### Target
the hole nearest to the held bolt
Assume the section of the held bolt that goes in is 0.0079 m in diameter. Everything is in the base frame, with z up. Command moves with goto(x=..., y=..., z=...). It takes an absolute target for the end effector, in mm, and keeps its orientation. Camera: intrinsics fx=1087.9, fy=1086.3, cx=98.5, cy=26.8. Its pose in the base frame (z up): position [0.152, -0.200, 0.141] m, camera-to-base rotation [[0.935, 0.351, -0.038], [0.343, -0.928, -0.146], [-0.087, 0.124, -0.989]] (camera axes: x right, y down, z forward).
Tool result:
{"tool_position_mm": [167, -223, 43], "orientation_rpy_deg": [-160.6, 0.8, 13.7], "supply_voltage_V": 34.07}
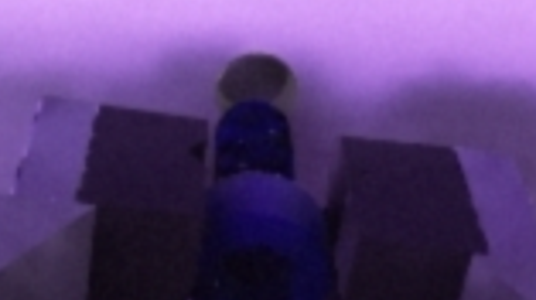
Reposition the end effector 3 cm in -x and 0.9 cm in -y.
goto(x=137, y=-232, z=43)

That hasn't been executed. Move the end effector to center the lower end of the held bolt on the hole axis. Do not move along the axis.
goto(x=167, y=-220, z=43)

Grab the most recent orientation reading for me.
[-160.6, 0.8, 13.7]
